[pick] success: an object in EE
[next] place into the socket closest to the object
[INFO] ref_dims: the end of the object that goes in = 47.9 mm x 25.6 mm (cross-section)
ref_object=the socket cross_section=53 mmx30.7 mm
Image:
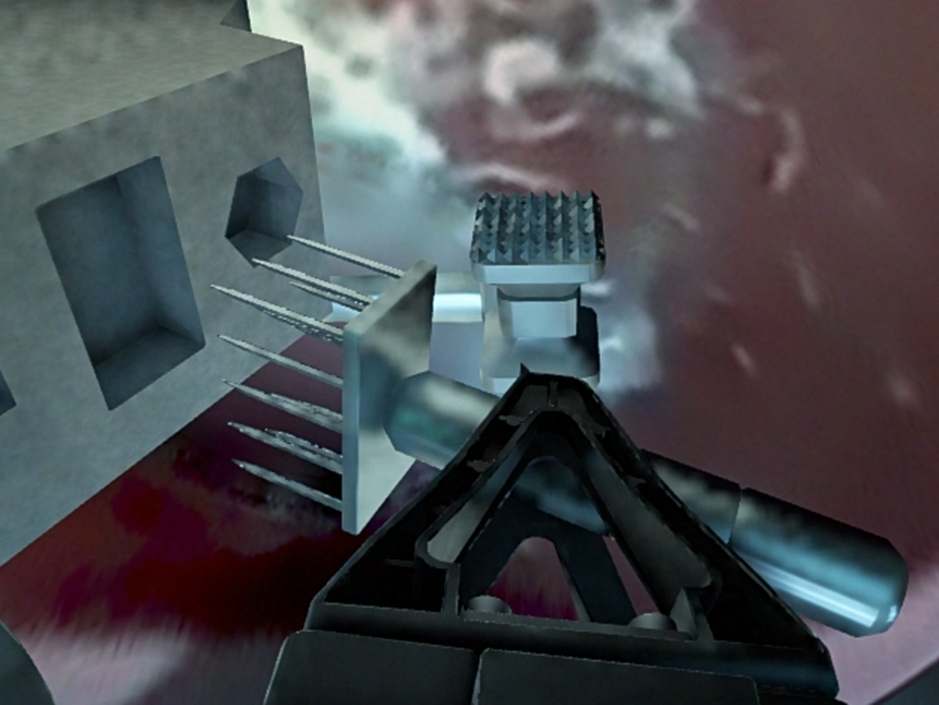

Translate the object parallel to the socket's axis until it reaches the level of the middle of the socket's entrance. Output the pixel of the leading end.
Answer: [142, 303]

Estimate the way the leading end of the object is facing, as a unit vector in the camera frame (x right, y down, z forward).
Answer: [-0.92, -0.33, 0.21]

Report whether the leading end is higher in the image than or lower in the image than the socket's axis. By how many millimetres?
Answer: 2.6 mm lower

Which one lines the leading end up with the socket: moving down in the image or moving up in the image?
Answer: up

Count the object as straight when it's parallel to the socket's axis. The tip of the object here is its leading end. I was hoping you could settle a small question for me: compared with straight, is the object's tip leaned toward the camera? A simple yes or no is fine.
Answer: Yes

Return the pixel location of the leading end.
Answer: [259, 351]

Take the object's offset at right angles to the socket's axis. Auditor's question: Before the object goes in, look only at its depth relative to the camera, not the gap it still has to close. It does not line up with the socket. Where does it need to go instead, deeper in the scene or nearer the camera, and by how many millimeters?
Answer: Nearer the camera, 4.2 mm

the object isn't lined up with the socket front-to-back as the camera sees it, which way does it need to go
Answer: forward, toward the camera

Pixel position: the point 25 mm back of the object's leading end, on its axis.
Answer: [359, 390]

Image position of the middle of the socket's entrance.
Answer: [133, 287]

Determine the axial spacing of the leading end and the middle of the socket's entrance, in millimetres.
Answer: 35.0

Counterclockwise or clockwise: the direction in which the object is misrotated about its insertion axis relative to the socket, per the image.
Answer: clockwise

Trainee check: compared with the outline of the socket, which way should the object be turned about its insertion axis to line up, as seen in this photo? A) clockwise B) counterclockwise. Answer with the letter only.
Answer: B
